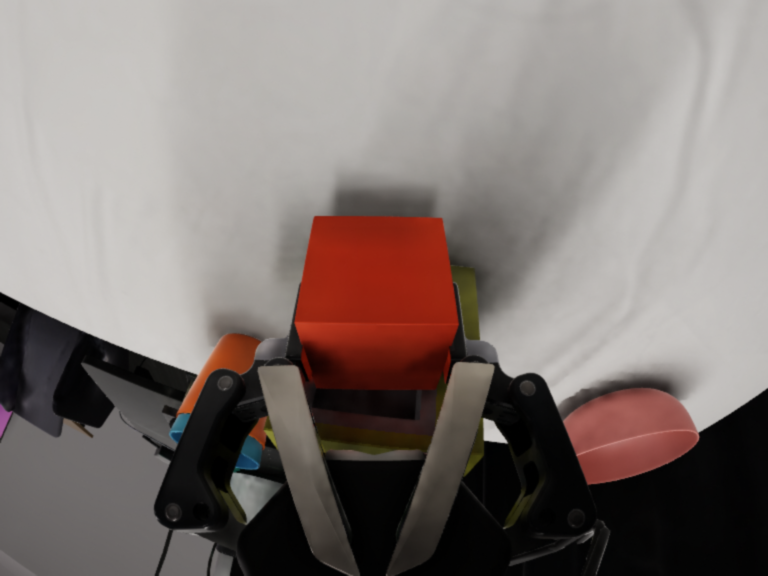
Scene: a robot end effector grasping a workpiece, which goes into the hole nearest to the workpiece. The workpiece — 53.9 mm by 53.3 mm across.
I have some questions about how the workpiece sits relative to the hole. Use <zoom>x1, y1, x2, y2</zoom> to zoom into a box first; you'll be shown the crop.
<zoom>210, 230, 470, 490</zoom>
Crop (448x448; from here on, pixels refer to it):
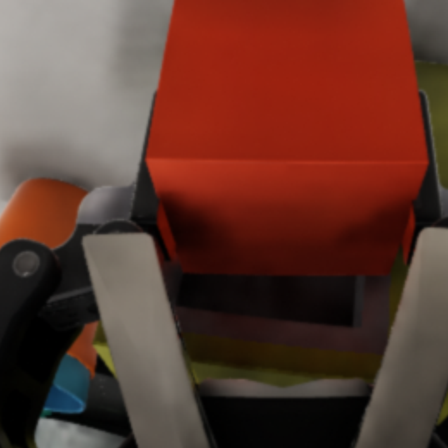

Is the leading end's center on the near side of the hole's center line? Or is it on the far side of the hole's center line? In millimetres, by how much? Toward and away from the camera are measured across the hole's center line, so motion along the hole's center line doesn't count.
11 mm to the far side

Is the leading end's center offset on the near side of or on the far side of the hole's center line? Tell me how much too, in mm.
11 mm to the far side

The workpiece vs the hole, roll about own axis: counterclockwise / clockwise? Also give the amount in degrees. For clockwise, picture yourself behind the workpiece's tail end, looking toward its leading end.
6° counterclockwise

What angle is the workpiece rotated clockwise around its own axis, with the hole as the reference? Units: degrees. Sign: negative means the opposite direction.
-6

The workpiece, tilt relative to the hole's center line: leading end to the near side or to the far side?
Far side
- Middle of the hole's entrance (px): x=267, y=226
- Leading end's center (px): x=287, y=187
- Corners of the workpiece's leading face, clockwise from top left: x=199, y=111, x=376, y=113, x=389, y=275, x=182, y=273
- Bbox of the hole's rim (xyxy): [147, 140, 371, 328]
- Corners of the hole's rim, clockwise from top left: x=190, y=140, x=371, y=158, x=361, y=328, x=147, y=301
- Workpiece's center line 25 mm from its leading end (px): x=287, y=136
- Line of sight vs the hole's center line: 31°
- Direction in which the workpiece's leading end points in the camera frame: [-0.02, 0.62, 0.78]
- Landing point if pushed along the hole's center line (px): x=287, y=194
